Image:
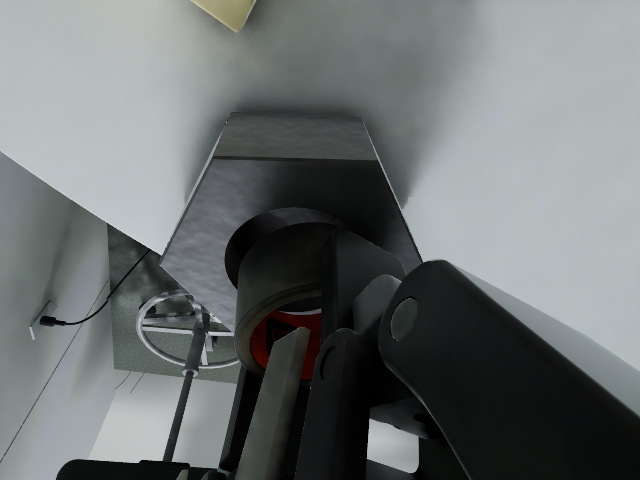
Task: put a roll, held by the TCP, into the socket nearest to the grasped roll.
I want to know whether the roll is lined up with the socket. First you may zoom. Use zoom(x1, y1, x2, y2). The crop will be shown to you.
zoom(160, 140, 460, 440)
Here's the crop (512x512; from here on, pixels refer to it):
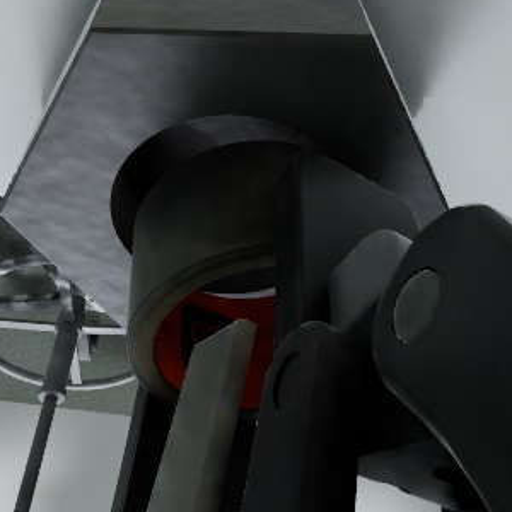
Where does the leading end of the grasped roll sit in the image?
(253, 234)
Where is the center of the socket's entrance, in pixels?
(230, 215)
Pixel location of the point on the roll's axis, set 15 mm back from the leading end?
(261, 293)
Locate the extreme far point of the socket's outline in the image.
(232, 294)
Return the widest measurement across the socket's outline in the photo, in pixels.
238 px
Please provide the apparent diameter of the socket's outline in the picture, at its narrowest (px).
178 px
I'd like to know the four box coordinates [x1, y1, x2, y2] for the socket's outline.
[111, 115, 347, 294]
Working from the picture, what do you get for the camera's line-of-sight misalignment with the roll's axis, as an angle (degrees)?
44°
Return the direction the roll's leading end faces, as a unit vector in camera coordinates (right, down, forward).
[-0.13, -0.61, 0.78]
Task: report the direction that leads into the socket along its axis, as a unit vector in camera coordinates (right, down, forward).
[-0.05, -0.62, 0.79]
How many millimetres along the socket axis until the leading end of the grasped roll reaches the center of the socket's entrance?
2.8 mm
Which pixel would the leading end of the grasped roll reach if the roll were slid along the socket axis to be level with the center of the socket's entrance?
(252, 225)
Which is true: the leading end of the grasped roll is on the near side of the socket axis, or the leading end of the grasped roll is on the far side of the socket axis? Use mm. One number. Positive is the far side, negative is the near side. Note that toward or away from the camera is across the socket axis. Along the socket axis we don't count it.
+2.8
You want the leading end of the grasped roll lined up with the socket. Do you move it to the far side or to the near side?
near side
